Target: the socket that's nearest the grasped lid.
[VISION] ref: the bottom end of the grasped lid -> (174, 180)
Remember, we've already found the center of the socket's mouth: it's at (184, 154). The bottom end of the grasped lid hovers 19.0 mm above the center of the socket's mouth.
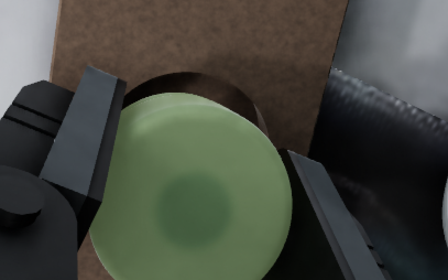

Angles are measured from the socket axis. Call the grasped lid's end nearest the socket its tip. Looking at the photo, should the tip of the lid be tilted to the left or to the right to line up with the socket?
To the right.
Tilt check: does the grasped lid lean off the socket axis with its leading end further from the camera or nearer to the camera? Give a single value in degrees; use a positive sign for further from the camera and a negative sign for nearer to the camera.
12
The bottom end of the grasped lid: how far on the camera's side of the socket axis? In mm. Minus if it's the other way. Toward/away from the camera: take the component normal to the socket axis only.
4.4
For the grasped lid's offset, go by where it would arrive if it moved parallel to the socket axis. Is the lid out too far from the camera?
No
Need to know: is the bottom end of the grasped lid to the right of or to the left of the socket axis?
Left
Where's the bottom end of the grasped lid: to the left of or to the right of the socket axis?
Left
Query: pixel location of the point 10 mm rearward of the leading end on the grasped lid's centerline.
(184, 195)
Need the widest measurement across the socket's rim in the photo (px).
172 px
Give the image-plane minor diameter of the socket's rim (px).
157 px
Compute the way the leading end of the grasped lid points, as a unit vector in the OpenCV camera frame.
[-0.14, -0.05, 0.99]
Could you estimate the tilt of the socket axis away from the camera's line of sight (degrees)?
24°
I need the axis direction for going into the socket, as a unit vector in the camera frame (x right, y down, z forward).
[-0.05, -0.28, 0.96]
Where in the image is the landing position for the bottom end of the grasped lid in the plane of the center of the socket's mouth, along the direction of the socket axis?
(168, 136)
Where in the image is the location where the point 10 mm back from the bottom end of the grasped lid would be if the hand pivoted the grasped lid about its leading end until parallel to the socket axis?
(178, 210)
